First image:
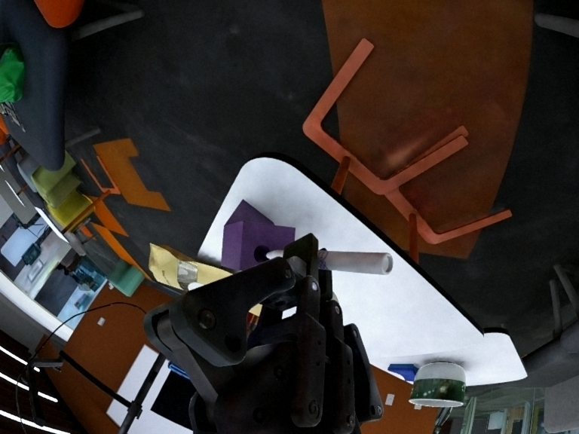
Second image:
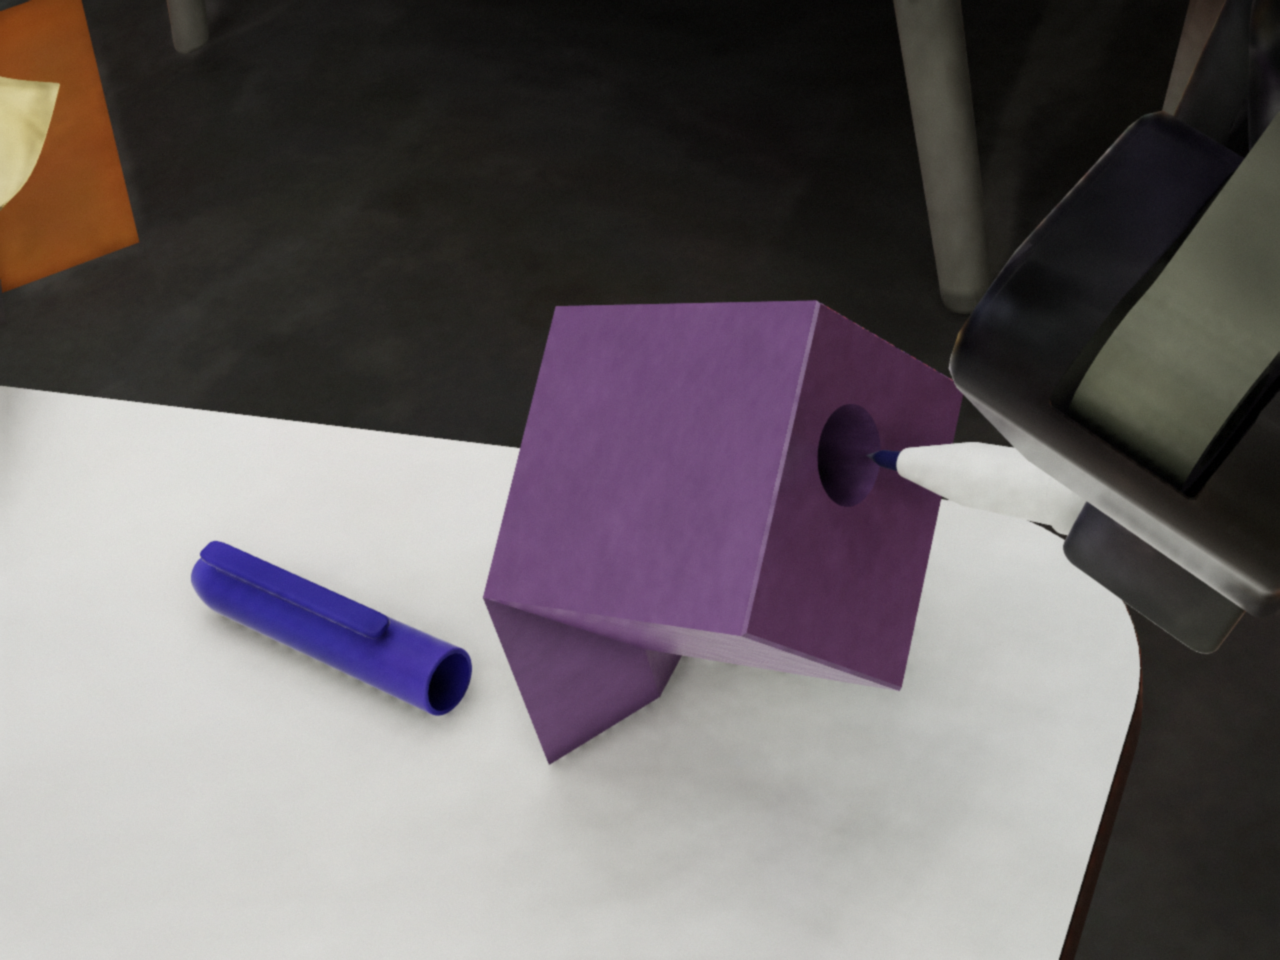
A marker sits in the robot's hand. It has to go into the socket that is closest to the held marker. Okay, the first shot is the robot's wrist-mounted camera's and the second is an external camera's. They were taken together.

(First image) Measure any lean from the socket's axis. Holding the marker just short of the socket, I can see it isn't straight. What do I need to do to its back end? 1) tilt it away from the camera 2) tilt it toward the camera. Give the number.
2
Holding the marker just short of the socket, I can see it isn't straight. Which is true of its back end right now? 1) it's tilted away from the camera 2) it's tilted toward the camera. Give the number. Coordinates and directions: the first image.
1
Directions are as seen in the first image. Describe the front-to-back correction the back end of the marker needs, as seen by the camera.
Leaning toward the camera
